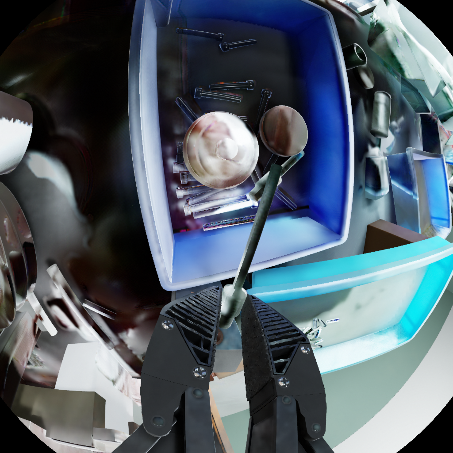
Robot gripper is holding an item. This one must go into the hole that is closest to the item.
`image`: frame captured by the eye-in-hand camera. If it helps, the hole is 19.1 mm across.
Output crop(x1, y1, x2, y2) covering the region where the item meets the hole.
crop(150, 240, 280, 370)
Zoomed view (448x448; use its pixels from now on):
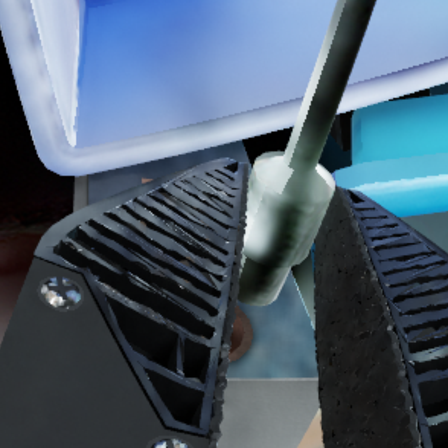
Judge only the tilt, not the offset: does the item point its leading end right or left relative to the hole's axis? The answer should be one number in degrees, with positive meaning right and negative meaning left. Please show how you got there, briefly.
Leading end at (252,287)
50 mm back along its center line: (327,83)
If it were straight, that would be at (324,79)
The difference has a component of 4.5 px right
At about 5.67 px/mm, that's 4.5 / 5.67 = 0.8 mm
Its back end leans asin(0.8 / 50) = 1° that way, so its leading end points left
Answer: -1
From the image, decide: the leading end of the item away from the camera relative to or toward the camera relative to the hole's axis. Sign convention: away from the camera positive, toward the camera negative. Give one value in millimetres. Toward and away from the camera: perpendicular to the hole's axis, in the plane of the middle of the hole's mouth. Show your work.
Leading end at (252,287), hole at (198,324)
Gap along the axis ≈ 8.0 mm
Pushed straight in, it lands at (242,313)
Its miss has a component of 24.2 px away from the camera
Scale that way ≈ 3.13 px/mm
Offset = 24.2 / 3.13 = 7.7 mm
Answer: +7.7
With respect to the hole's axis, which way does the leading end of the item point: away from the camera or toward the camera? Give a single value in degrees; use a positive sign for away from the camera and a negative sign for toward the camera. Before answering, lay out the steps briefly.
Leading end at (252,287)
50 mm back along its center line: (327,83)
If it were straight, that would be at (324,79)
The difference has a component of 3.1 px toward the camera
At about 2.08 px/mm, that's 3.1 / 2.08 = 1.5 mm
Its back end leans asin(1.5 / 50) = 2° that way, so its leading end points away from the camera
Answer: +2
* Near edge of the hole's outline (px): (186,355)
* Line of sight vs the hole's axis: 46 deg
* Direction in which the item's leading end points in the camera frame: [-0.27, 0.93, 0.25]
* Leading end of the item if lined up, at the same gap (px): (207,298)
